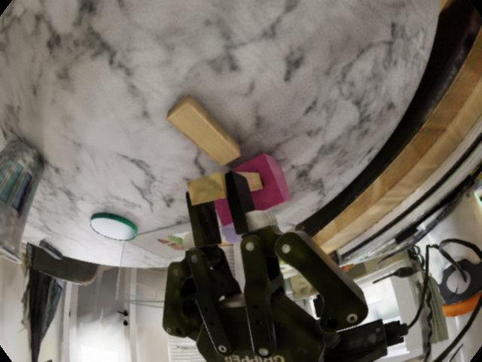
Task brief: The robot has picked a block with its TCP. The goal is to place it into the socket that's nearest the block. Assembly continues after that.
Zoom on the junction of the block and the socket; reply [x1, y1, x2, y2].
[180, 140, 290, 250]
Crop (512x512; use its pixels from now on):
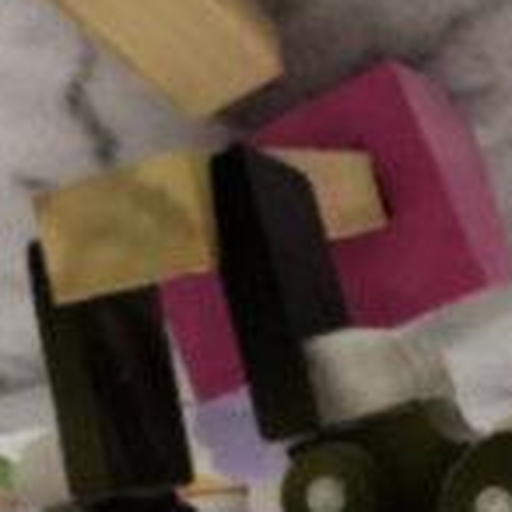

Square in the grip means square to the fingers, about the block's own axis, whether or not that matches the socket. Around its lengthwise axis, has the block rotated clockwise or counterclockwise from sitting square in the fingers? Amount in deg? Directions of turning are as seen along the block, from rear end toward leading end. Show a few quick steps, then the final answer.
Across its leading end, its midline runs from (311,167) to (329,239)
Square in the fingers, that would run from (307,168) to (333,238)
So it's rolled about 7° clockwise
So: clockwise, 7°

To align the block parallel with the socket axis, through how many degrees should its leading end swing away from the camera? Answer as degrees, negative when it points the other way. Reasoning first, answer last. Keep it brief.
If it were straight, the block would be seen about 22° from end-on
It's seen about 20° from end-on
Its rear end leans 22 - 20 = 2° toward the camera, so its leading end points away from the camera
So: -2

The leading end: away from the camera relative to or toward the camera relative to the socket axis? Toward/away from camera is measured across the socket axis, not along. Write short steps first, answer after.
Leading end at (320,203), socket at (321,203)
Gap along the axis ≈ 4.7 mm
Pushed straight in, it lands at (328,203)
Its miss has a component of 7.3 px toward the camera
Scale that way ≈ 4.62 px/mm
Offset = 7.3 / 4.62 = 1.6 mm
So: toward

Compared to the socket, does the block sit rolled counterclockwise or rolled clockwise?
clockwise

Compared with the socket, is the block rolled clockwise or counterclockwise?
clockwise
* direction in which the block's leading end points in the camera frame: [0.38, -0.03, 0.92]
